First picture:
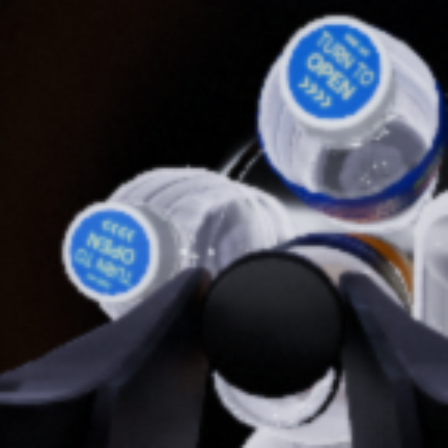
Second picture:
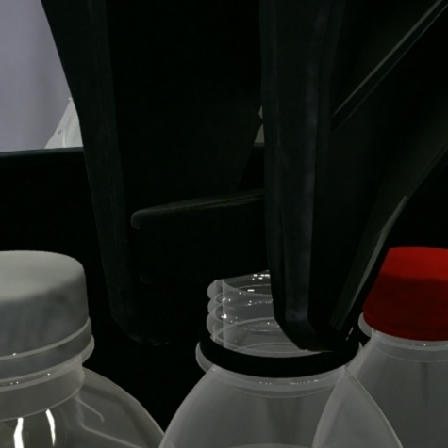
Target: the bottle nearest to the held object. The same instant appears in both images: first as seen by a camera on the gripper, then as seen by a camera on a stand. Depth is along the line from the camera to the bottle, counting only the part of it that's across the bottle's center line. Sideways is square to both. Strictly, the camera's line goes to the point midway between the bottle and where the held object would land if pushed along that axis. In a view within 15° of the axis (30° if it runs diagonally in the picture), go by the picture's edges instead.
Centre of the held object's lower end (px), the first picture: (273, 318)
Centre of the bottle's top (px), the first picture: (266, 375)
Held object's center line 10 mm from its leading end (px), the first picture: (272, 325)
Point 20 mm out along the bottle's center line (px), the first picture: (241, 393)
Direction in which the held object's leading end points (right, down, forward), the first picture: [0.02, -0.10, 0.99]
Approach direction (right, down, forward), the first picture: [0.22, -0.06, 0.97]
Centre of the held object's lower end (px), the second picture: (227, 264)
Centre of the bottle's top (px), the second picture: (279, 275)
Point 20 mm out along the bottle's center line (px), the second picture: (280, 170)
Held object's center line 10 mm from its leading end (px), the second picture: (217, 207)
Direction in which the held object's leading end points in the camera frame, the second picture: [0.15, 0.98, 0.13]
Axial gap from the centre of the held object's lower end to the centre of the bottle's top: 5.2 mm
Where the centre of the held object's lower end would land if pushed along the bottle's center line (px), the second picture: (227, 292)
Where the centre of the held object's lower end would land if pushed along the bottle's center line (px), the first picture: (278, 316)

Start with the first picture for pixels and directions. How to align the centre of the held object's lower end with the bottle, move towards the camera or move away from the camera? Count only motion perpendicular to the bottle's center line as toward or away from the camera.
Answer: Away

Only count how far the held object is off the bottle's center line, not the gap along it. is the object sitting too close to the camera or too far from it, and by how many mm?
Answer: too close to the camera, 9.4 mm

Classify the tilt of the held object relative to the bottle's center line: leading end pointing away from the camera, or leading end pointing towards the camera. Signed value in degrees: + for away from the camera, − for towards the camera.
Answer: 9

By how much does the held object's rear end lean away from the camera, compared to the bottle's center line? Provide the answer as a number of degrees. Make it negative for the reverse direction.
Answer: -9

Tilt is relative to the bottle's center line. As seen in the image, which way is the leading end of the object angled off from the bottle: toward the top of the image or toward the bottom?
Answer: top

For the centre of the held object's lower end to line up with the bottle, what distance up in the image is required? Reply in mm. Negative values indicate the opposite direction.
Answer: -9.8

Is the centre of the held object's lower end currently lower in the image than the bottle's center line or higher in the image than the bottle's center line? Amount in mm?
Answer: Higher, 9.8 mm

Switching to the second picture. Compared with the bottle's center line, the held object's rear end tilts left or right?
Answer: Left

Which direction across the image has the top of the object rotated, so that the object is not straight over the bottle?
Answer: Left

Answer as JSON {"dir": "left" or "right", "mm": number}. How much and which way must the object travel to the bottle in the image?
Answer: {"dir": "right", "mm": 9.5}

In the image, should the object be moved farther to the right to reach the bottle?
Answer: Yes
